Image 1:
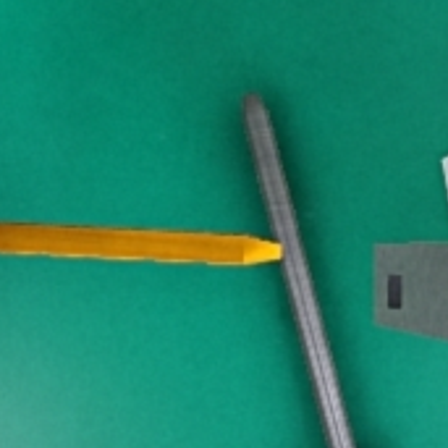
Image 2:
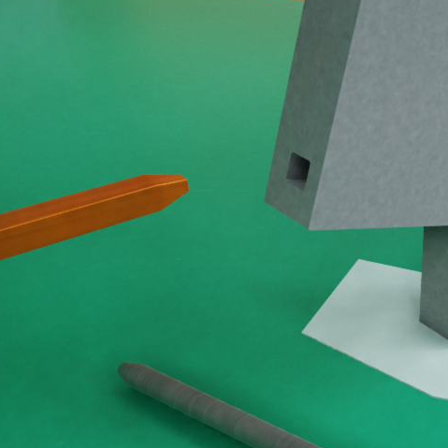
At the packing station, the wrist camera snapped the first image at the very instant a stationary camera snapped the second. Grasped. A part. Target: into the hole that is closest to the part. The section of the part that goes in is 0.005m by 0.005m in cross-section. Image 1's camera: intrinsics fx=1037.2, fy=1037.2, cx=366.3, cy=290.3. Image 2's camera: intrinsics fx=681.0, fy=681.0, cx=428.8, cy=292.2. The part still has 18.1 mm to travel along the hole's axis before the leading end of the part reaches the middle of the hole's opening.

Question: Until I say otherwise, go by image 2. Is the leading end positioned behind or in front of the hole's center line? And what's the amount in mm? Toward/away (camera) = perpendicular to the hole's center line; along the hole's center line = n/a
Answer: behind, 8.1 mm

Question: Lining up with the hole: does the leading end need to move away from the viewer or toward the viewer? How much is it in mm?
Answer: toward, 8.1 mm

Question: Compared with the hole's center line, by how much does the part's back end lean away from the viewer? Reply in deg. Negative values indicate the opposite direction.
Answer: +9

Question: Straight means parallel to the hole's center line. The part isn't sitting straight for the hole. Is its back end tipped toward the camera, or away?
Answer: Away

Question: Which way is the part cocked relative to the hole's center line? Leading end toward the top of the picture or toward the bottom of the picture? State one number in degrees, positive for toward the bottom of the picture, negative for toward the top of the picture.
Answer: -17

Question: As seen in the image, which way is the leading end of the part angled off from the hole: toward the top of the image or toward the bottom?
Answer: top

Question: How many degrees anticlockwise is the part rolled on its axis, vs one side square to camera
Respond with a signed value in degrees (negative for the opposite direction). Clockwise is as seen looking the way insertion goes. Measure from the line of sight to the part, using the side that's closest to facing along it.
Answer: -27

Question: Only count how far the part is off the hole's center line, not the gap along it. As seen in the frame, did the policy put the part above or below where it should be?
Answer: Below

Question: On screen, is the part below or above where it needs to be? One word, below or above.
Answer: below

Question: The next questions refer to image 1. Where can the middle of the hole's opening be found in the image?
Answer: [394, 291]

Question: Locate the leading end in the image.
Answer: [282, 251]

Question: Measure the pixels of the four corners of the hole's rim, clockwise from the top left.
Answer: [388, 274], [402, 275], [401, 310], [387, 307]

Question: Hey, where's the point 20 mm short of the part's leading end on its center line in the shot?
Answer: [159, 245]

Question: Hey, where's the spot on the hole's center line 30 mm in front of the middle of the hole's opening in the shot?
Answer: [219, 295]

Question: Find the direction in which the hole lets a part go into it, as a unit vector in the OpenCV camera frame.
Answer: [0.92, -0.02, 0.38]

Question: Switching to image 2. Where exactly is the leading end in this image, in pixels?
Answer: [185, 182]

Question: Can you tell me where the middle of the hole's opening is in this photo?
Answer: [297, 171]

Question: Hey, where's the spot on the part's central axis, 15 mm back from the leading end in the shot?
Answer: [98, 208]

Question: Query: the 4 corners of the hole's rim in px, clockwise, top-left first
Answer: [291, 151], [310, 161], [304, 191], [285, 180]

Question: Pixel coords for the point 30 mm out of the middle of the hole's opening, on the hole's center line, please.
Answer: [142, 164]

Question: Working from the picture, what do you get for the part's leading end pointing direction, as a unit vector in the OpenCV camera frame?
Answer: [0.74, -0.37, 0.57]

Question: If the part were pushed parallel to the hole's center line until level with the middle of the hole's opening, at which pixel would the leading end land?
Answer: [271, 185]

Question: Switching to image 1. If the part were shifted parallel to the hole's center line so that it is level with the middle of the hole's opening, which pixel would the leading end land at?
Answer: [382, 250]

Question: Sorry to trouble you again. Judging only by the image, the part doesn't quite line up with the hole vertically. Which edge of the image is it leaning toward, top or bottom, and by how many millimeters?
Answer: Top, 7.0 mm

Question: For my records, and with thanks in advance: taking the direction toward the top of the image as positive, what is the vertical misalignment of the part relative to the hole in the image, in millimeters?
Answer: +7.0 mm
